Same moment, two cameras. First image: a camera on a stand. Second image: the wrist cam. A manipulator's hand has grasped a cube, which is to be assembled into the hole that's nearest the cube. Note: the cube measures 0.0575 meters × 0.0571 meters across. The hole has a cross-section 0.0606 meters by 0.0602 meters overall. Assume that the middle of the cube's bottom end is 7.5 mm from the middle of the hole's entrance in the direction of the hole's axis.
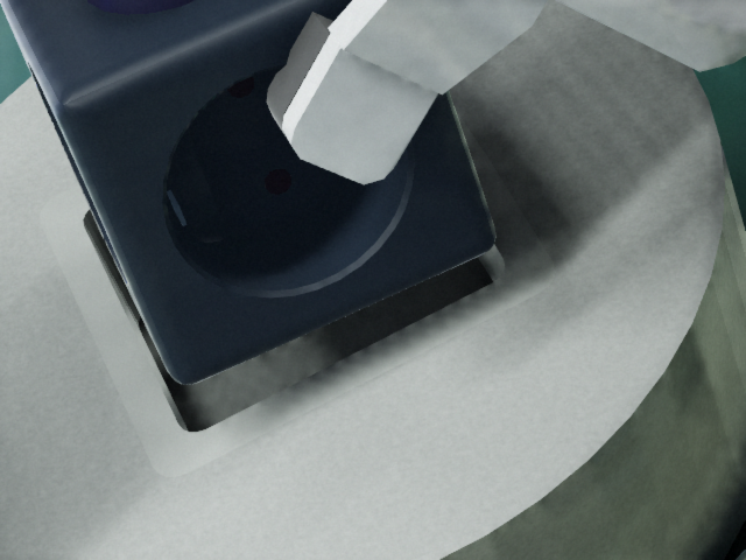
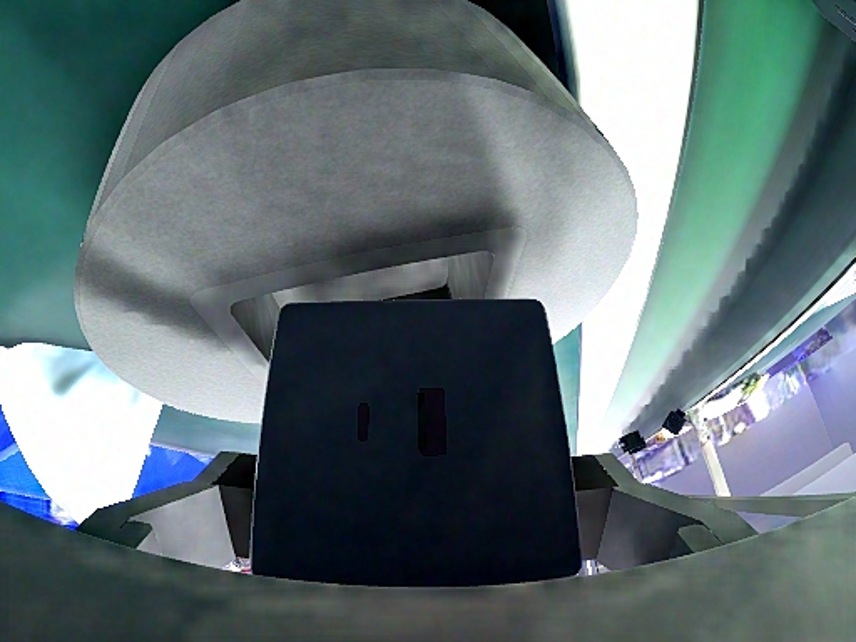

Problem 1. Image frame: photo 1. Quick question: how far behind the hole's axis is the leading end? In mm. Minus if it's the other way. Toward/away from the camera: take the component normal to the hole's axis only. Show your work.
Photo 1: leading end at [296, 245], hole at [287, 241]
Photo 2: leading end at [413, 354], hole at [373, 337]
Let g be the gap along the axis, d the offset away from photo 1's camera, and s the offset to the right in photo 1
s ≈ 1.0 mm
In photo 1 it looks -1.3 mm out along the axis: 0.71 g + 0.71 d = -1.3
In photo 2 it looks 9.3 mm across the axis (right is positive): -1.0 d + 0.05 s = 9.3
Solving: g = 7.4 mm, d = -9.2 mm
So: -9.2
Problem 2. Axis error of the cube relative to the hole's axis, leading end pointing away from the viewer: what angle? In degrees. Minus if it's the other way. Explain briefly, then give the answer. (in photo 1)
If it were straight, the cube would be seen about 45° from end-on
It's seen about 58° from end-on
Its tail end leans 58 - 45 = 13° away from the viewer, so its leading end points toward the viewer
So: -13
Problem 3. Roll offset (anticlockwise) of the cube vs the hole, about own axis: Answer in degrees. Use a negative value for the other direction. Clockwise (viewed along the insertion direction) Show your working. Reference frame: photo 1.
Across its leading end, its midline runs from [146, 312] to [443, 179]
Matched to the hole, that would run from [146, 312] to [443, 179]
So it's rolled about 0°
So: 0
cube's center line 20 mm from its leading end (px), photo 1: [258, 149]
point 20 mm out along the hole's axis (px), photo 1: [251, 164]
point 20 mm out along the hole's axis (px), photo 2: [388, 407]
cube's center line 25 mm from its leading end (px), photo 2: [414, 447]
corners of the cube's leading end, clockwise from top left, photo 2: [283, 296], [539, 292], [499, 390], [330, 393]
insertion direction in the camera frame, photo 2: [-0.24, -0.86, 0.45]
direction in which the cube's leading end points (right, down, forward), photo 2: [-0.03, -0.85, 0.52]
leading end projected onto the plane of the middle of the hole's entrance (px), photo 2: [406, 329]
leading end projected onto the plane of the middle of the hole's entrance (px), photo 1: [309, 274]
